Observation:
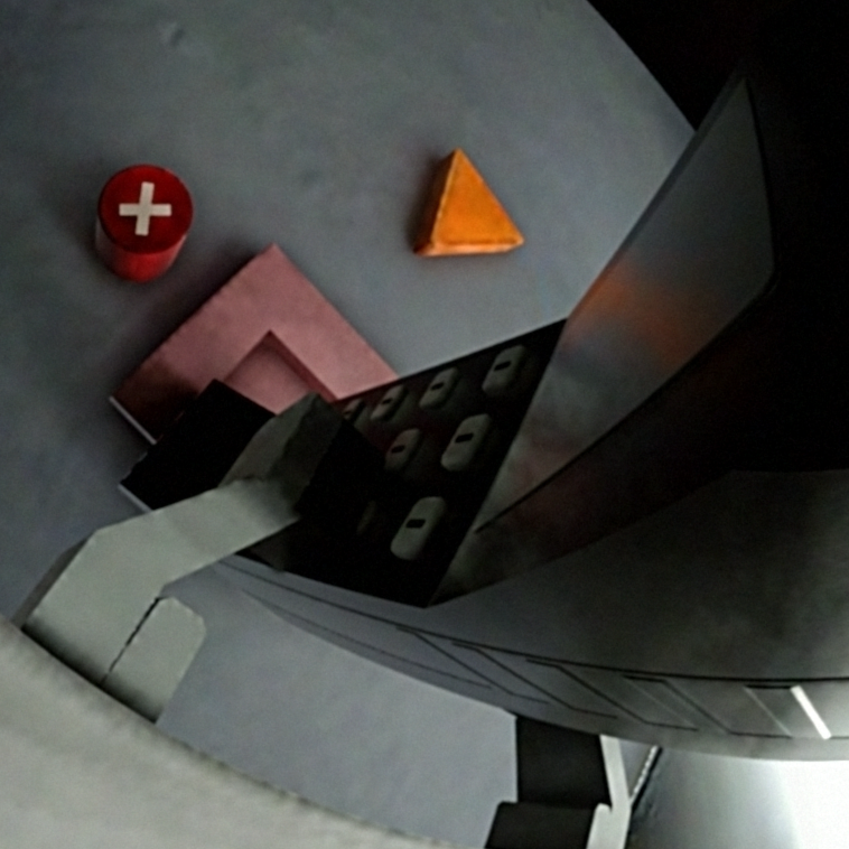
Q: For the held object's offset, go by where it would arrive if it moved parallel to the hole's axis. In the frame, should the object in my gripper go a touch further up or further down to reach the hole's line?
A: up
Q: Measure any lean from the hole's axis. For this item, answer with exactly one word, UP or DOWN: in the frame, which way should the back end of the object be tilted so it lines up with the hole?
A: DOWN
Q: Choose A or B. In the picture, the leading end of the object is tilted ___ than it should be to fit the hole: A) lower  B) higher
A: A
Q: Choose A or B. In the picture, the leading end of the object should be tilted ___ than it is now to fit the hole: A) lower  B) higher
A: B
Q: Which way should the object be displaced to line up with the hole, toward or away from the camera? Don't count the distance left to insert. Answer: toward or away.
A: away
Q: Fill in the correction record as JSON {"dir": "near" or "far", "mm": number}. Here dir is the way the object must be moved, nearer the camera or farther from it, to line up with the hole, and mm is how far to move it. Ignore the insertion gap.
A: {"dir": "far", "mm": 19.3}
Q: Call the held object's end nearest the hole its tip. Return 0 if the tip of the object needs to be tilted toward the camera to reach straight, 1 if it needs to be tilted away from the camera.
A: 1
